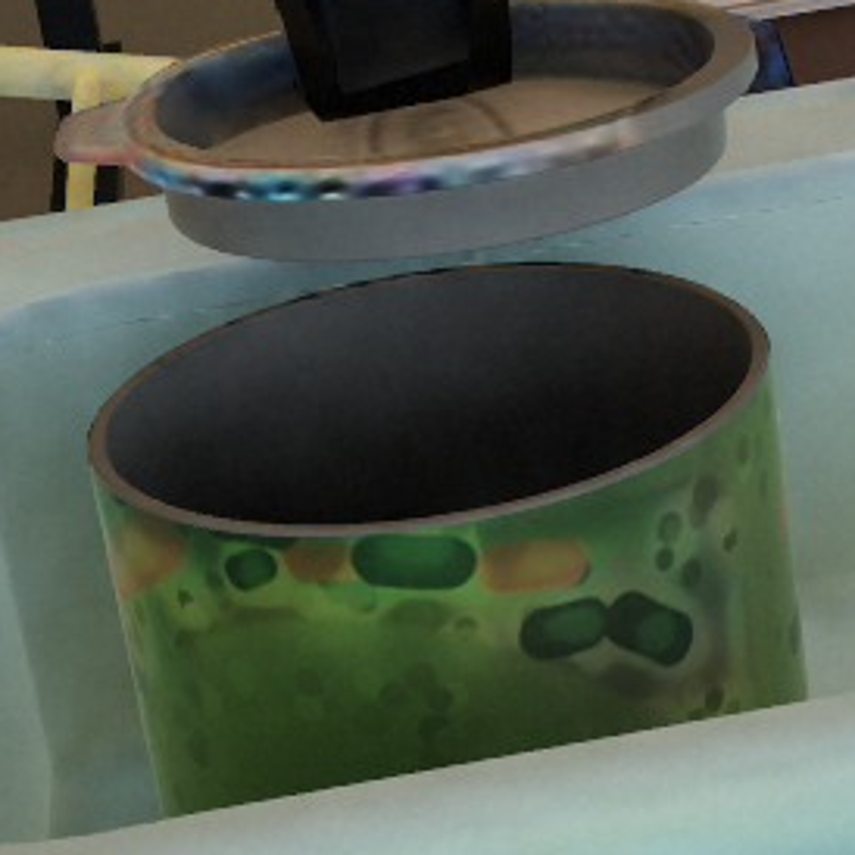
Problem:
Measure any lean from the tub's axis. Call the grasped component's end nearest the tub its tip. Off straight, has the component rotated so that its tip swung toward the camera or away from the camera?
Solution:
Toward the camera
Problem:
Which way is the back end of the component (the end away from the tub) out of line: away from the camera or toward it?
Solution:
Away from the camera
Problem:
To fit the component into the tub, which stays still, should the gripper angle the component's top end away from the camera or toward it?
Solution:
Angle the top end 2 degrees toward the camera.
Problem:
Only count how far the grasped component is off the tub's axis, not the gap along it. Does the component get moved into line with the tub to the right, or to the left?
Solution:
left
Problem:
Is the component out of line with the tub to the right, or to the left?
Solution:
right
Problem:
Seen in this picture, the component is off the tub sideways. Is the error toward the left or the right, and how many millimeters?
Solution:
Toward the right, 4.4 mm
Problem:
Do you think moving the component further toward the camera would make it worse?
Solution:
No
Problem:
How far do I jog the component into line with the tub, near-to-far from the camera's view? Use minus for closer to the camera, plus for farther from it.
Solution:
-26.5 mm
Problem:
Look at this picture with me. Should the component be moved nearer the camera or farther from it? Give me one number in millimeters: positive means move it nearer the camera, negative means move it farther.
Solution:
+26.5 mm
